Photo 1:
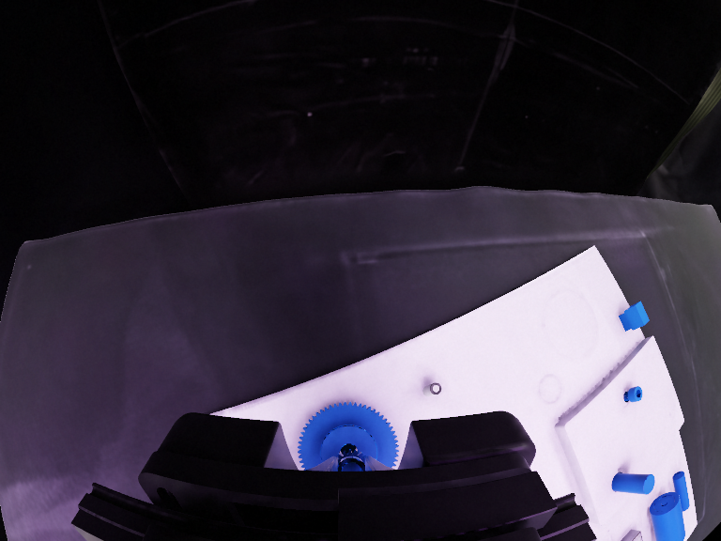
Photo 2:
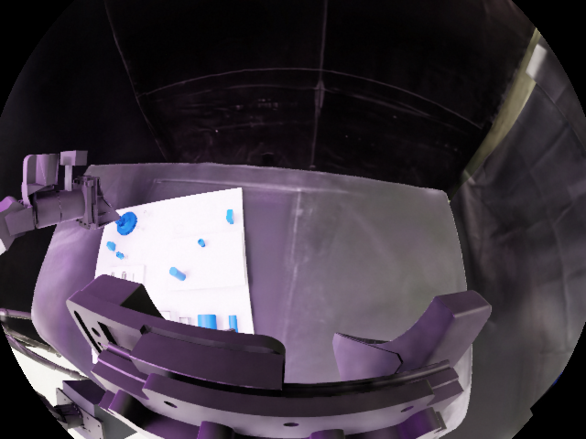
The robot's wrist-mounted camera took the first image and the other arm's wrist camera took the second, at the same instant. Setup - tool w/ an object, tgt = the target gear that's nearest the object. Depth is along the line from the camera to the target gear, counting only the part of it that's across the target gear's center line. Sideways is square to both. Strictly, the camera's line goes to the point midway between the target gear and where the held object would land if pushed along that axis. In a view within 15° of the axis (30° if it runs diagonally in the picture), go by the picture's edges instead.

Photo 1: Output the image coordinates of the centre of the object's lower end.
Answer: (350, 467)
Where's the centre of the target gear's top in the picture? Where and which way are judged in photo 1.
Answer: (348, 452)
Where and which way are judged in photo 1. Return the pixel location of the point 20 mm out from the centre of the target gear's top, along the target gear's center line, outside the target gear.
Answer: (350, 457)
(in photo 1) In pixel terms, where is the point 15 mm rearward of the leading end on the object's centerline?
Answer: (351, 470)
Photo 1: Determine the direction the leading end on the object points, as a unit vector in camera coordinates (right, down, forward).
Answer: [-0.04, 0.48, 0.88]
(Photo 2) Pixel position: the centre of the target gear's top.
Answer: (123, 220)
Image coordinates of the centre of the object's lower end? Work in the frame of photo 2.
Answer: (120, 221)
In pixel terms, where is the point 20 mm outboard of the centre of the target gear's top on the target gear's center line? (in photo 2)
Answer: (118, 215)
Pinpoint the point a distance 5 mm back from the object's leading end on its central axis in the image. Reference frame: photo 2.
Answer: (119, 220)
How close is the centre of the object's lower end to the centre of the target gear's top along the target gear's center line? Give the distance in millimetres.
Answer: Unclear at this size: probably 0 to 29 mm. A closer look would settle it.
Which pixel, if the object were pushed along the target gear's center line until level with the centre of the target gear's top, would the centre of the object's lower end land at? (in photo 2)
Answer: (121, 223)
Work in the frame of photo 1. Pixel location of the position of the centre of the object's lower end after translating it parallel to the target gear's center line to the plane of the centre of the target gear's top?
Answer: (350, 465)
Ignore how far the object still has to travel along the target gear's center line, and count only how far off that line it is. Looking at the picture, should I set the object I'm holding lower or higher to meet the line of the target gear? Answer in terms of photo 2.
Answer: higher
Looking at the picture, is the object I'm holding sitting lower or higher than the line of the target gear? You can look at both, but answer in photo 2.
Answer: lower
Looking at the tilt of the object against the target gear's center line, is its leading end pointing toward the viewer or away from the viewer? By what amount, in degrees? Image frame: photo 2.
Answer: toward, 2 degrees
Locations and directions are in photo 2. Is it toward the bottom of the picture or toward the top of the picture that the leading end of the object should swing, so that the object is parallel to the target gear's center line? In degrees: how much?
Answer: up, 2 degrees
